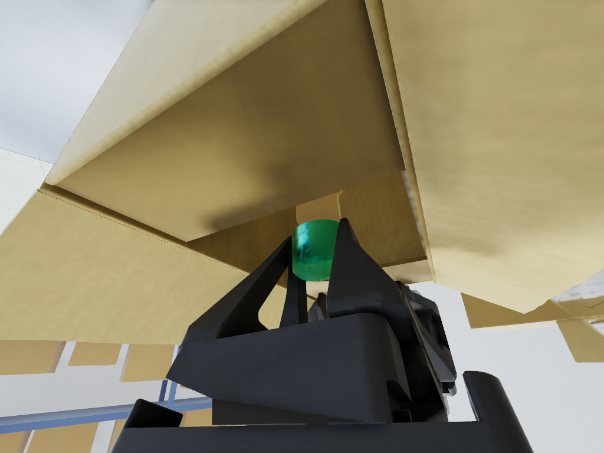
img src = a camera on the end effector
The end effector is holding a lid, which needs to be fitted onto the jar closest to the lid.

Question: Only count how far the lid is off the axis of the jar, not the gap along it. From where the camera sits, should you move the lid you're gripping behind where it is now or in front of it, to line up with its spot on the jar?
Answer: In front
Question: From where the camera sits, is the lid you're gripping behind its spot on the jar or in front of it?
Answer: Behind
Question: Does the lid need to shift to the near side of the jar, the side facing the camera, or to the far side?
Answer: near
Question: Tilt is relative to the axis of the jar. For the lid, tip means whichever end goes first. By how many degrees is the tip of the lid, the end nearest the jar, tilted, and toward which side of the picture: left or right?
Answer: 2.0° to the left
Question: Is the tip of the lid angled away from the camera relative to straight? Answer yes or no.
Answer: yes
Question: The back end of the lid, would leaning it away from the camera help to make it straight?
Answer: Yes
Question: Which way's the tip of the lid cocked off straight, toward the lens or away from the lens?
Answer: Away
